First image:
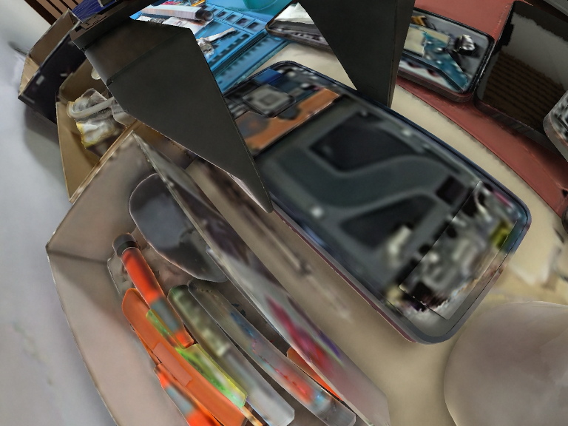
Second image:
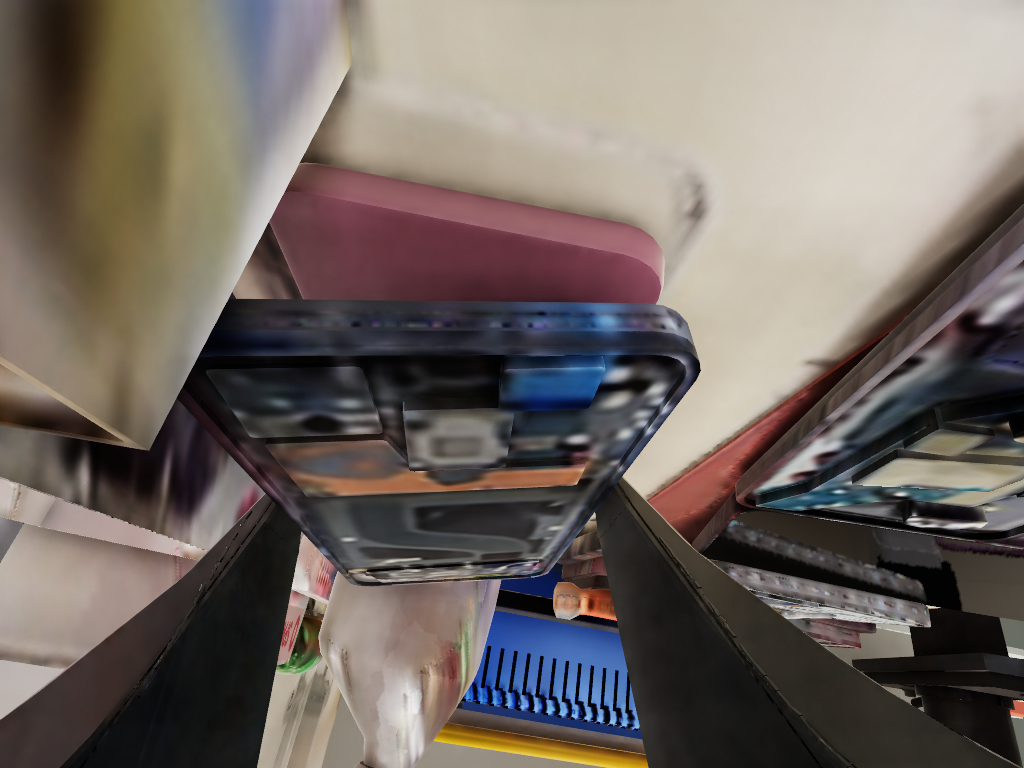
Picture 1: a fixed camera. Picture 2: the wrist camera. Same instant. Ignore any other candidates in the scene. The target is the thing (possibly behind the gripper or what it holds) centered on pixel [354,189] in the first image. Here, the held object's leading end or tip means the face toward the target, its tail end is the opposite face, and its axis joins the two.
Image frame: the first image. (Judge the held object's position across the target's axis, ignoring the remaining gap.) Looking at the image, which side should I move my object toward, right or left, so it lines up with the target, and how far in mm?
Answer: Right, 3.2 mm
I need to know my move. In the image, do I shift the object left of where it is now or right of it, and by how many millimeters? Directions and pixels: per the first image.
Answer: Right of it, 3.2 mm
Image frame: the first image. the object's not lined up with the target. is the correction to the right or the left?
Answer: to the right
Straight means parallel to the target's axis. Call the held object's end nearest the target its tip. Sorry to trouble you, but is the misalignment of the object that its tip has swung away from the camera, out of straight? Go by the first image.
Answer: No
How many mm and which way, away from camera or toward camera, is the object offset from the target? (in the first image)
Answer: 4.1 mm away from the camera.
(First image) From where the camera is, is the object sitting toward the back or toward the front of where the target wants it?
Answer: back
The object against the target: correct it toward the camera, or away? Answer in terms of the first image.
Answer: toward the camera
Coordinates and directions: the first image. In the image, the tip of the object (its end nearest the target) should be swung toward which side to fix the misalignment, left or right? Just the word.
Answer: right
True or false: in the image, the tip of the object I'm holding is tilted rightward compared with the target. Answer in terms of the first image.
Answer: False
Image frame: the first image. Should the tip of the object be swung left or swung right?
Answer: It should be swung right.
